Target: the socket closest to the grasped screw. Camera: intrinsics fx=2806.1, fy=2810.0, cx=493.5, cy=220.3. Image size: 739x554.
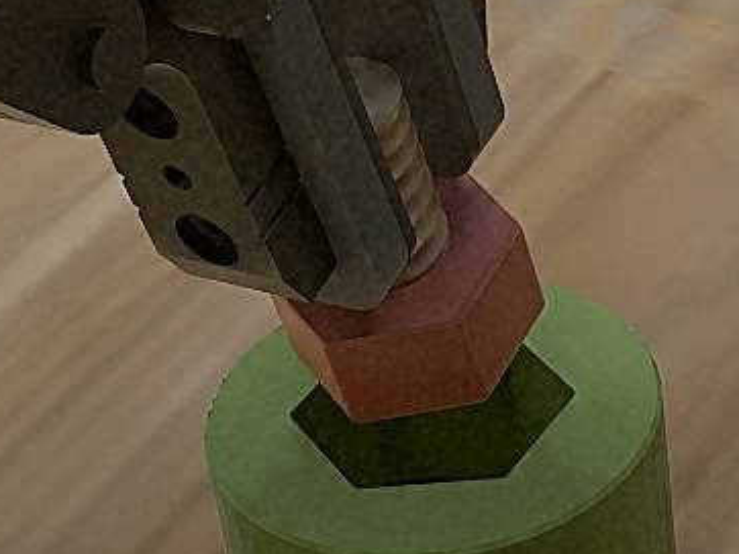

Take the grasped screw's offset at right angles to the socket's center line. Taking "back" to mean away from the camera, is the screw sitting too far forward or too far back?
too far back
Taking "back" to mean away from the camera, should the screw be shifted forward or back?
forward
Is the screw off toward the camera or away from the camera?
away from the camera
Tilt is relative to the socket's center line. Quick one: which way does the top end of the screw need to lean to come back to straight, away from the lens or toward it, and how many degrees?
Away from the lens, 10.0°
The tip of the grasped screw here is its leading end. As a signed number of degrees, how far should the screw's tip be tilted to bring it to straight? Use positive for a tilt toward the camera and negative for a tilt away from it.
+10.0°
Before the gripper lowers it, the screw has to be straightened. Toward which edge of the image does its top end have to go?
Right
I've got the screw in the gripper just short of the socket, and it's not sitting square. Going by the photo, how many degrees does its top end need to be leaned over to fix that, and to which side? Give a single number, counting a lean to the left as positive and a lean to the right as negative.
-8.2°
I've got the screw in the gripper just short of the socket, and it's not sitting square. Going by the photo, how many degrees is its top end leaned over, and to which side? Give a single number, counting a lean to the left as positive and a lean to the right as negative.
8.2°
